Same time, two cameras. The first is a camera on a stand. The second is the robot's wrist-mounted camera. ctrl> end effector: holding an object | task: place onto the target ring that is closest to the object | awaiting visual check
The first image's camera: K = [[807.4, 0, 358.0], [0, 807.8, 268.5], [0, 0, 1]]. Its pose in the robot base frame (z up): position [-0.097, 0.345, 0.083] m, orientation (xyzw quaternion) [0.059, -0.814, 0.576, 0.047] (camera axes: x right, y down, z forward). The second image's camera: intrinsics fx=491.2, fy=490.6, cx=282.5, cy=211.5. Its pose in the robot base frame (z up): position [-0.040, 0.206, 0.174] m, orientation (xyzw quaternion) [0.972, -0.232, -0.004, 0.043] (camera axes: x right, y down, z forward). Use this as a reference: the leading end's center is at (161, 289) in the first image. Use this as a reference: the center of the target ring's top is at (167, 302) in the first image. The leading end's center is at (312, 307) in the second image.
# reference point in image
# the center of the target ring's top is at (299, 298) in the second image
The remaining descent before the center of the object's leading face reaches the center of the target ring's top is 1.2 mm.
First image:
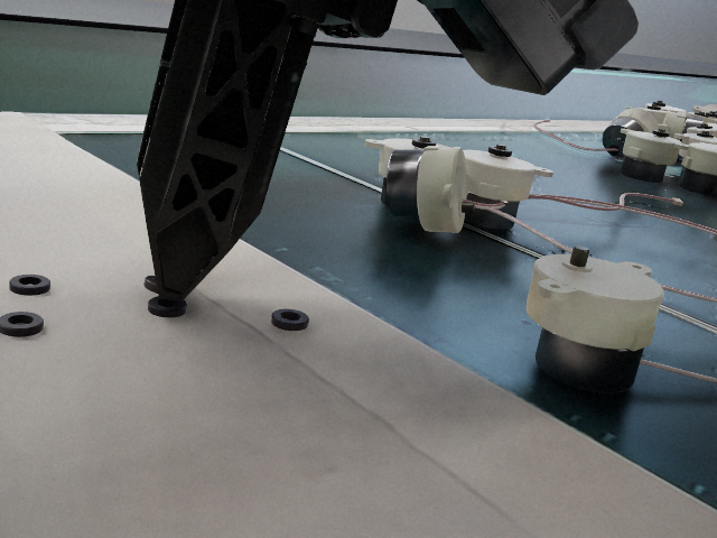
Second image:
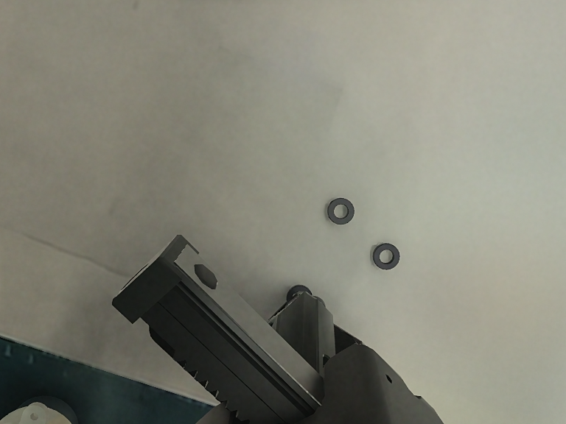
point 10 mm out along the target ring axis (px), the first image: (170, 264)
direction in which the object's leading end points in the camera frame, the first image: [-0.32, 0.93, 0.17]
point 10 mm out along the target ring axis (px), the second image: (300, 306)
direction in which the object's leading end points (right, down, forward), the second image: [0.07, -0.30, 0.95]
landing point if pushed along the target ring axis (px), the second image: (312, 306)
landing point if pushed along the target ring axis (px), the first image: (161, 294)
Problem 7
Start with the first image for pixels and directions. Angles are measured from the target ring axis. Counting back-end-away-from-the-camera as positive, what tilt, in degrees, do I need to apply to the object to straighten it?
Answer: -7 degrees
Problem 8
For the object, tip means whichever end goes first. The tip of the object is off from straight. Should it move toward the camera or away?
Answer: away
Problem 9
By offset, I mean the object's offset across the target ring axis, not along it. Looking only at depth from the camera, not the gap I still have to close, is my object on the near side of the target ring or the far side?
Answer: It's on the far side.
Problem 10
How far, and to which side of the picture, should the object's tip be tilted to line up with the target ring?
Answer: 12° to the right
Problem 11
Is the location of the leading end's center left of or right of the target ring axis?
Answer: left
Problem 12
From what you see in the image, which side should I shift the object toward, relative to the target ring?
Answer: The right
